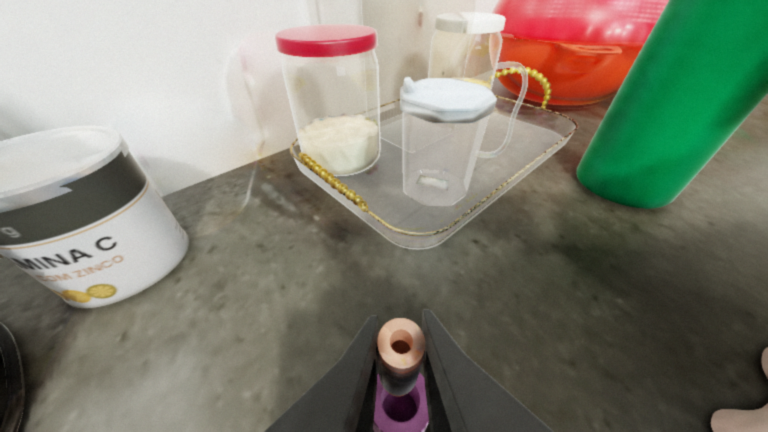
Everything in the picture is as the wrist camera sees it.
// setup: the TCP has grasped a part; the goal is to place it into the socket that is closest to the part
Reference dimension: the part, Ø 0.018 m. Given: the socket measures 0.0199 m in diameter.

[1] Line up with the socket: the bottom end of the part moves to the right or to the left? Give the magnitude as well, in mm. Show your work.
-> Lower end at (397, 377), socket at (400, 398)
Gap along the axis ≈ 11.2 mm
Pushed straight in, it lands at (397, 384)
Its miss has a component of 4.2 px to the left
Scale that way ≈ 1.94 px/mm
Offset = 4.2 / 1.94 = 2.2 mm
Final answer: Right, 2.2 mm
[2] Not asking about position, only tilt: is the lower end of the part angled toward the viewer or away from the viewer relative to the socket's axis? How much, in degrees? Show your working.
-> If it were straight, the part would be seen about 18° from end-on
It's seen about 11° from end-on
Its top leans 18 - 11 = 7° toward the viewer, so its lower end points away from the viewer
Final answer: Away, 7°
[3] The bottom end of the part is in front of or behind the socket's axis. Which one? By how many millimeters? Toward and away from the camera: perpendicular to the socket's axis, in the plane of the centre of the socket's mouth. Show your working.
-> Lower end at (397, 377), socket at (400, 398)
Gap along the axis ≈ 11.2 mm
Pushed straight in, it lands at (397, 384)
Its miss has a component of 13.1 px away from the viewer
Scale that way ≈ 2.19 px/mm
Offset = 13.1 / 2.19 = 6.0 mm
Final answer: Behind, 6.0 mm
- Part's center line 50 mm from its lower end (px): (400, 347)
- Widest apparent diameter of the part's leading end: 38 px
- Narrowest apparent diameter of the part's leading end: 33 px
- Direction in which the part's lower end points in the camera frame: [0.02, 0.66, 0.75]
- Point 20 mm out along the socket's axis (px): (401, 385)
